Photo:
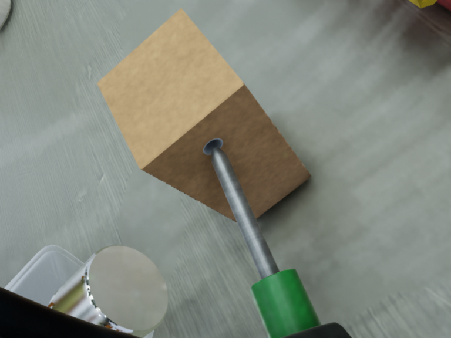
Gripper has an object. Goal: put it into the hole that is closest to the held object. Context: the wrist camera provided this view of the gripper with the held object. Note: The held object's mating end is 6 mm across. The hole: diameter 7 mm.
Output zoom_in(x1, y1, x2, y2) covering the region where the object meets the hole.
zoom_in(160, 110, 280, 230)
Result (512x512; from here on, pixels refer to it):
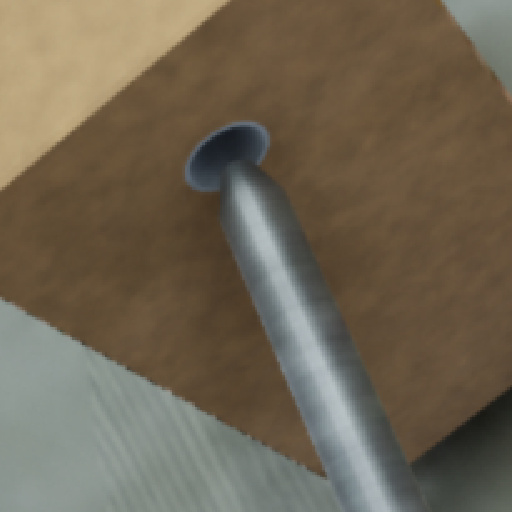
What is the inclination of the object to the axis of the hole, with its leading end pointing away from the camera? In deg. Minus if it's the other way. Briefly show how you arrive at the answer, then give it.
If it were straight, the object would be seen about 55° from end-on
It's seen about 61° from end-on
Its rear end leans 61 - 55 = 6° farther from the camera, so its leading end points closer to the camera
Final answer: -6
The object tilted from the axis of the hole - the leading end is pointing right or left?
Right
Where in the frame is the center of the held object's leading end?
(235, 167)
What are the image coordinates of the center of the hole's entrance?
(227, 157)
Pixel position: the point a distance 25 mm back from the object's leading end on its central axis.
(350, 430)
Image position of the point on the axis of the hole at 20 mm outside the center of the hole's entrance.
(346, 335)
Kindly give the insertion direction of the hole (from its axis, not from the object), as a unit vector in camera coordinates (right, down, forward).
[-0.47, -0.71, 0.52]
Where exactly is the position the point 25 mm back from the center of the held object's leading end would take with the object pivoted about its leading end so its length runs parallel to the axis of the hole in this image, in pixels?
(389, 396)
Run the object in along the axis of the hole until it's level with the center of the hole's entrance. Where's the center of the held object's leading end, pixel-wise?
(229, 158)
